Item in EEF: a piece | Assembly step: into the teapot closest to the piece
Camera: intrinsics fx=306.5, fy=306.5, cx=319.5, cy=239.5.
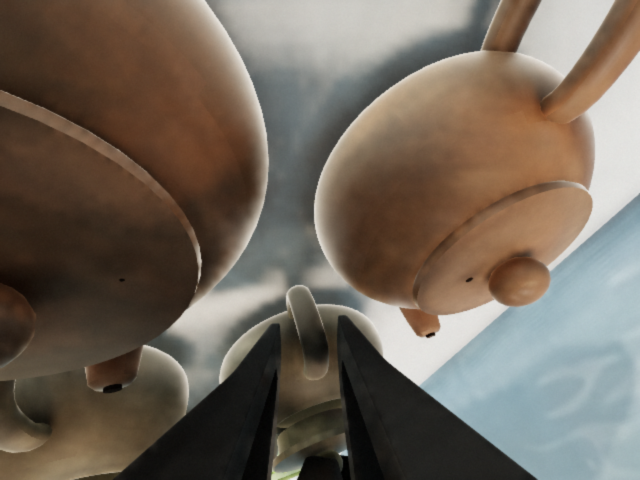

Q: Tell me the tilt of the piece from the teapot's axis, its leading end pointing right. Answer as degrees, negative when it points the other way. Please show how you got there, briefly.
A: Leading end at (315, 425)
10 mm back along its center line: (322, 450)
If it were straight, that would be at (322, 450)
The difference has a component of 0.3 px right
At about 2.34 px/mm, that's 0.3 / 2.34 = 0.1 mm
Its rear end leans asin(0.1 / 10) = 1° that way, so its leading end points left
Answer: -1
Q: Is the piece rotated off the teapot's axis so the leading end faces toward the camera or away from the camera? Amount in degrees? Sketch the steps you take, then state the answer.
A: If it were straight, the piece would be seen about 78° from end-on
It's seen about 77° from end-on
Its rear end leans 78 - 77 = 1° toward the camera, so its leading end points away from the camera
Answer: away, 1 degree
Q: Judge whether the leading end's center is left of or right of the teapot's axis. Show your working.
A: Leading end at (315, 425), teapot at (318, 415)
Gap along the axis ≈ 3.0 mm
Pushed straight in, it lands at (313, 418)
Its miss has a component of 5.1 px left
Scale that way ≈ 2.2 px/mm
Offset = 5.1 / 2.2 = 2.3 mm
Answer: left
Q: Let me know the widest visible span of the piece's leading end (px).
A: 81 px
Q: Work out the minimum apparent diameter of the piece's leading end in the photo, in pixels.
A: 20 px
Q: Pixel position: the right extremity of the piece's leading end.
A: (352, 410)
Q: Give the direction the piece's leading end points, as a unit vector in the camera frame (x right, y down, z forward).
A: [-0.32, -0.68, 0.66]
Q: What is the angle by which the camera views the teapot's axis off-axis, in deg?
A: 77 degrees
